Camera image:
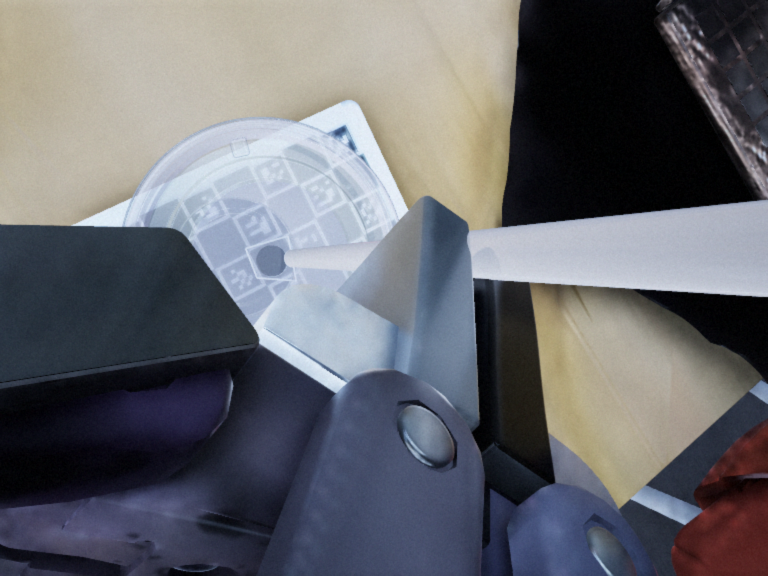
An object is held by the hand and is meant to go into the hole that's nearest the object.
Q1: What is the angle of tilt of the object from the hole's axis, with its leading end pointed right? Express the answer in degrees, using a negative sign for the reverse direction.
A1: 0

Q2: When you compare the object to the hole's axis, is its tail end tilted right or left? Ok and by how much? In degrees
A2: 0 degrees

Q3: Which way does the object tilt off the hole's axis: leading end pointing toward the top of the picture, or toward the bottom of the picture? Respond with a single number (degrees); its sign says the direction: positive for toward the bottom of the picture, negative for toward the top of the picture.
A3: 0

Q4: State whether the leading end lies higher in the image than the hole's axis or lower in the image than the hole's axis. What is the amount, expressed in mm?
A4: higher, 1 mm

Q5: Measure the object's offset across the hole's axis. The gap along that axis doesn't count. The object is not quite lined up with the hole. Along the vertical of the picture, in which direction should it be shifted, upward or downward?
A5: Downward

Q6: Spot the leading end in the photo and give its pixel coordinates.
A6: (293, 258)

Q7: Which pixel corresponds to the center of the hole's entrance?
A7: (276, 259)

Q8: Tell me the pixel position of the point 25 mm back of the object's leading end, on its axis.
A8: (306, 258)

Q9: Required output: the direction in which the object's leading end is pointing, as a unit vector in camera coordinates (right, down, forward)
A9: [-0.28, -0.04, 0.96]

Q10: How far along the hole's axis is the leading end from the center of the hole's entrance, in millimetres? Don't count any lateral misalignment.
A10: Can't tell exactly when looking along the axis: about 9 to 35 mm. A side view would help.

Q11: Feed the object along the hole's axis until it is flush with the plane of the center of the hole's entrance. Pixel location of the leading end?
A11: (283, 258)

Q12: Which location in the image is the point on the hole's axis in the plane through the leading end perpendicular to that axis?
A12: (285, 260)

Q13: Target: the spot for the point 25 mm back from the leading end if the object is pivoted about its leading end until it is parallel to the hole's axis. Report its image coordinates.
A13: (307, 258)
